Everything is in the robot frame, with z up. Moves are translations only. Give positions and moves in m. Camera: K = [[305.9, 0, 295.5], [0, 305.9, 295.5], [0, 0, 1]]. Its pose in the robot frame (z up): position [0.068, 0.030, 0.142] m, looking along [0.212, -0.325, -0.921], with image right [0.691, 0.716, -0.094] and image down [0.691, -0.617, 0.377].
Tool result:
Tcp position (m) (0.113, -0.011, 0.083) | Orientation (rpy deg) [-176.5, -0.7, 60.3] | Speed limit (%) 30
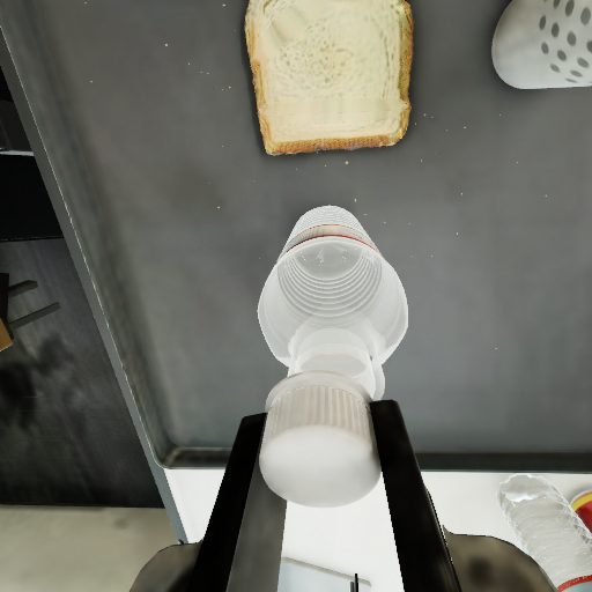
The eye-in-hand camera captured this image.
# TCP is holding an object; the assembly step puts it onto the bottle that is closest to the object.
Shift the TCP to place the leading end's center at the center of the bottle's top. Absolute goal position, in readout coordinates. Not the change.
(0.114, -0.007, 0.076)
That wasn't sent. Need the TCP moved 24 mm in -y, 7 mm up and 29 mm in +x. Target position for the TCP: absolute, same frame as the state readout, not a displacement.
(0.142, -0.035, 0.090)
